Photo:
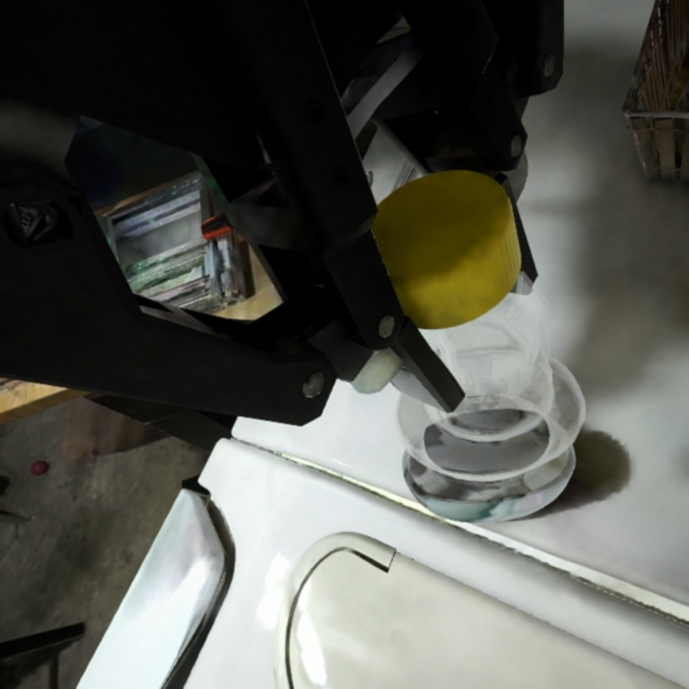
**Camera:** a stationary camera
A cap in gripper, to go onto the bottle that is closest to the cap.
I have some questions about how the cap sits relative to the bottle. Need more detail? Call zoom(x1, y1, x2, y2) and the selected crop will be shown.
zoom(240, 160, 550, 470)
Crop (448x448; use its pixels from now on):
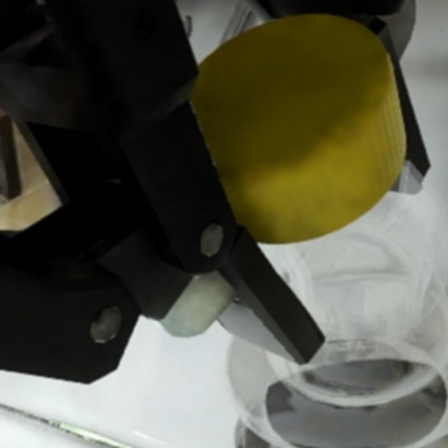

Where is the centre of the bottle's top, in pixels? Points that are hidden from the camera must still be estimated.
(357, 216)

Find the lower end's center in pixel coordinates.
(296, 160)

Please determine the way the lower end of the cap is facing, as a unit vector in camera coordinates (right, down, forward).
[0.42, 0.53, 0.73]

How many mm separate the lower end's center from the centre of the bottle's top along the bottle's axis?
11.3 mm

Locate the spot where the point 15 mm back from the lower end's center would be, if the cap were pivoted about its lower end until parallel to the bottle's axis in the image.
(289, 101)

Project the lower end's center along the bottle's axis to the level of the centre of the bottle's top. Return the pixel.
(300, 197)

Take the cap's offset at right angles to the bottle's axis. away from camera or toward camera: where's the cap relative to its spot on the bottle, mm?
away from camera, 4.9 mm

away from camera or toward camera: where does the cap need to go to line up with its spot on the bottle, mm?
toward camera, 4.9 mm

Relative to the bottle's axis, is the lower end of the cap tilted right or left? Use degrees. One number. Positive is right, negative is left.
11

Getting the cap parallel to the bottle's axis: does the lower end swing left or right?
left

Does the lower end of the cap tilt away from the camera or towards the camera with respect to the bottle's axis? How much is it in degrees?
towards, 7 degrees

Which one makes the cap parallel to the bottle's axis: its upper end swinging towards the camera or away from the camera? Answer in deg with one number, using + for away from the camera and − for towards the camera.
-7

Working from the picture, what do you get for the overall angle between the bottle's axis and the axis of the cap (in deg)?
13 degrees
